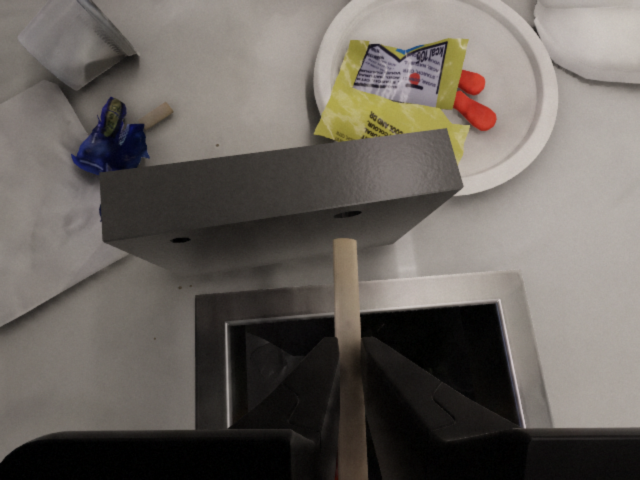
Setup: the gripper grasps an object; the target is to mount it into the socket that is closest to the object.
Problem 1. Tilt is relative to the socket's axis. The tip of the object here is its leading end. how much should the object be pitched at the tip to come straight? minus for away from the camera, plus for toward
+10°
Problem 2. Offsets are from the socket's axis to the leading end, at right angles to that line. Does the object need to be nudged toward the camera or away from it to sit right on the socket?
Away from it
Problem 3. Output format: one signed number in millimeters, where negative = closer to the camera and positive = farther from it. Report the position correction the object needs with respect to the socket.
4
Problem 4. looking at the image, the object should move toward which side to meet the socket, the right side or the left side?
the right side
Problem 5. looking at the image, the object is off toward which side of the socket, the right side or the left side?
the left side
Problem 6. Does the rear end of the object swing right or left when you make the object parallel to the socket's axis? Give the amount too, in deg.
9 degrees right
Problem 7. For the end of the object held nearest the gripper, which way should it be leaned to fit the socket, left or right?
right
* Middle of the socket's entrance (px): [347, 214]
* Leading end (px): [344, 240]
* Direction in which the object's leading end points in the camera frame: [-0.01, -0.93, 0.36]
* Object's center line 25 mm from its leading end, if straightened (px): [359, 313]
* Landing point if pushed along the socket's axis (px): [338, 213]
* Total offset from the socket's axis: 5 mm
